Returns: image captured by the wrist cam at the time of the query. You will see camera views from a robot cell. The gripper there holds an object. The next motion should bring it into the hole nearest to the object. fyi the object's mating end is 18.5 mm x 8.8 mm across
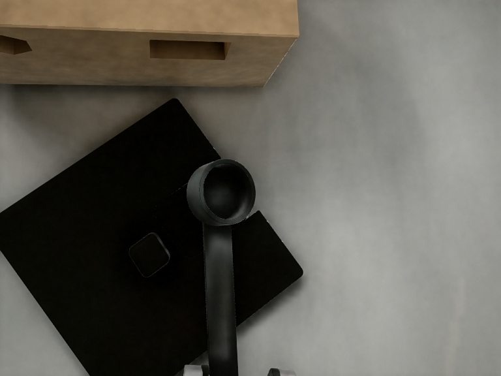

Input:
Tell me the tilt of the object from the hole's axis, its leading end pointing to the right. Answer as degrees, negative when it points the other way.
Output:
-1
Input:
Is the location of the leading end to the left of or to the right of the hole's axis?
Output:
right
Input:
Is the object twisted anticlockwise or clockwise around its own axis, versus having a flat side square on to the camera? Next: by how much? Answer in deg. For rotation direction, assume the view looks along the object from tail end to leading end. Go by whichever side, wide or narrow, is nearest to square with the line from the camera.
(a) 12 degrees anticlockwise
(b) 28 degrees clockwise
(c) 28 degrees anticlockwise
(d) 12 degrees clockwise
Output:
b
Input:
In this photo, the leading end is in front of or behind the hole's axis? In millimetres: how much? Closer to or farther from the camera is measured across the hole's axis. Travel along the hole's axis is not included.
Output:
4 mm behind
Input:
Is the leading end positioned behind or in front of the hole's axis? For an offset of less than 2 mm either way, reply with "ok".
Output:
behind
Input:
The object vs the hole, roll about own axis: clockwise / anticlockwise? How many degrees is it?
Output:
20 degrees clockwise
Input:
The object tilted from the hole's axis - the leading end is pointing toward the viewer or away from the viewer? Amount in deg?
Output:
0 degrees
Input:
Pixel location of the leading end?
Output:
(219, 161)
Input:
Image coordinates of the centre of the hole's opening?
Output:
(189, 50)
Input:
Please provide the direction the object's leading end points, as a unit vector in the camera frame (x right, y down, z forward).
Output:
[-0.06, -0.99, 0.10]
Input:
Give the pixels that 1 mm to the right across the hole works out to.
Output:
3.5
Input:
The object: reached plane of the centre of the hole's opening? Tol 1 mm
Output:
no
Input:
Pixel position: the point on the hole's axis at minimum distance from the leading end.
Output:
(194, 159)
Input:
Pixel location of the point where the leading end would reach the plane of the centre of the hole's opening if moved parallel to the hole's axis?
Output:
(214, 55)
